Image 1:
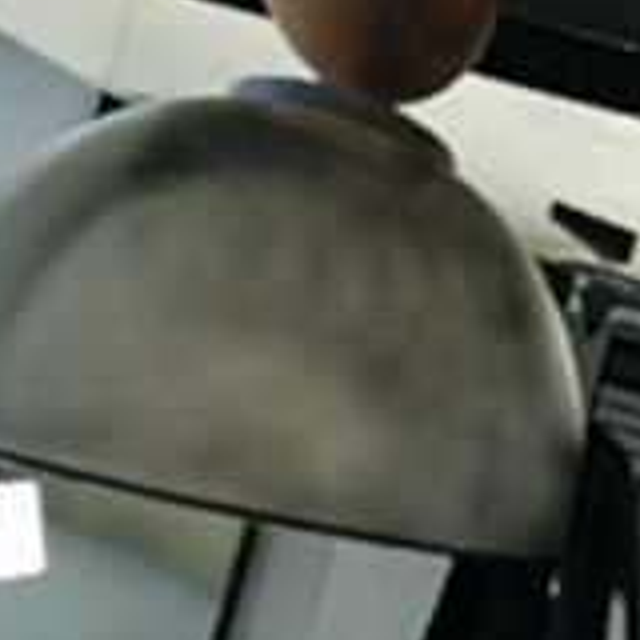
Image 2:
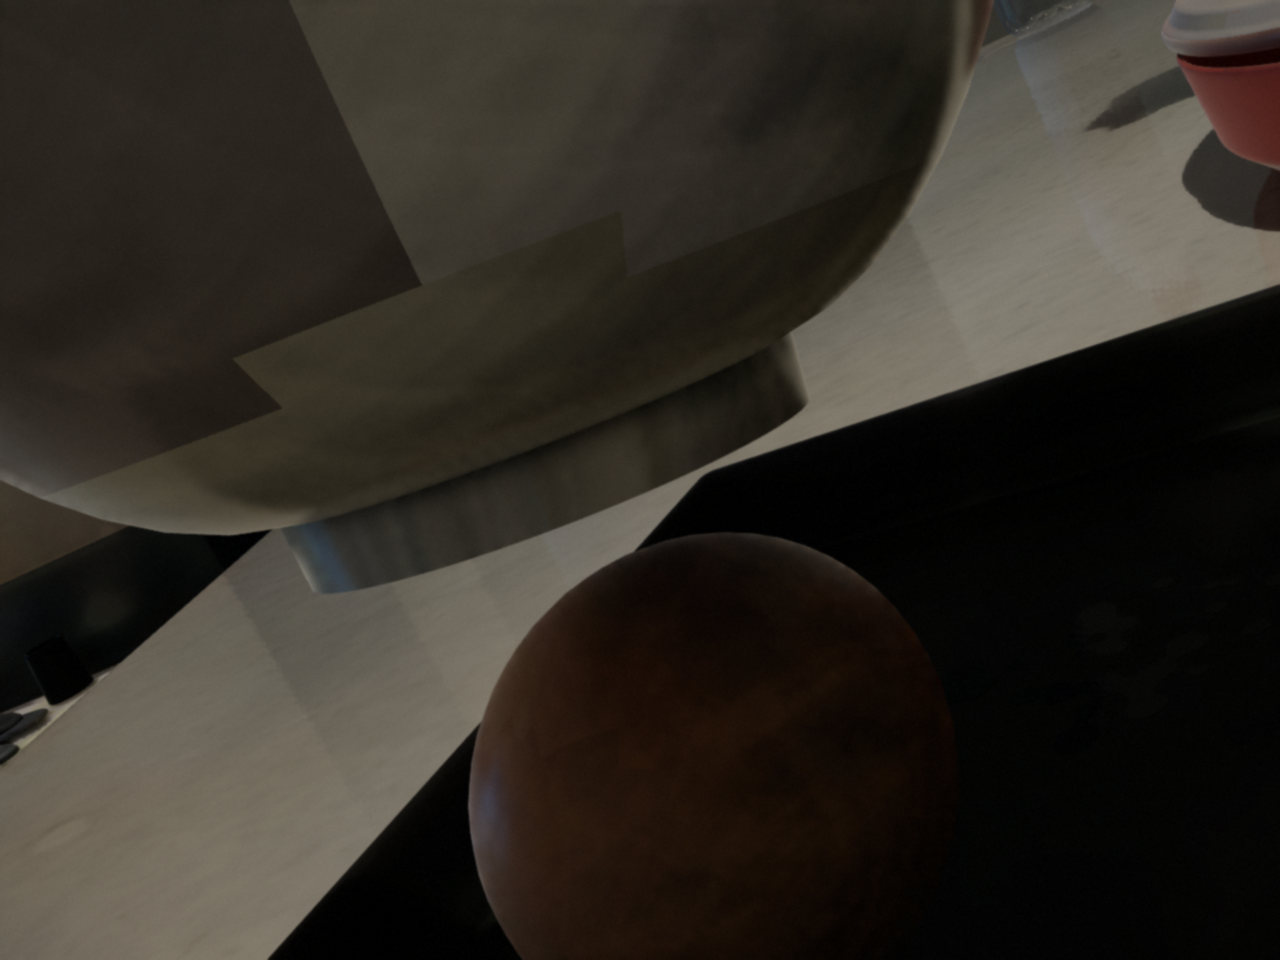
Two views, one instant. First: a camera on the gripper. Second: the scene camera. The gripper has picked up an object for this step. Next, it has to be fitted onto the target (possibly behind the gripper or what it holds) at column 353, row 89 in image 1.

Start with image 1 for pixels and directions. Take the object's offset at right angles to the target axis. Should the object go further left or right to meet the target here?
left
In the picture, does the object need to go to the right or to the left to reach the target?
It needs to go to the left.
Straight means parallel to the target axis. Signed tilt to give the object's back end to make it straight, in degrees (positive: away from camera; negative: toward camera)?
+8°
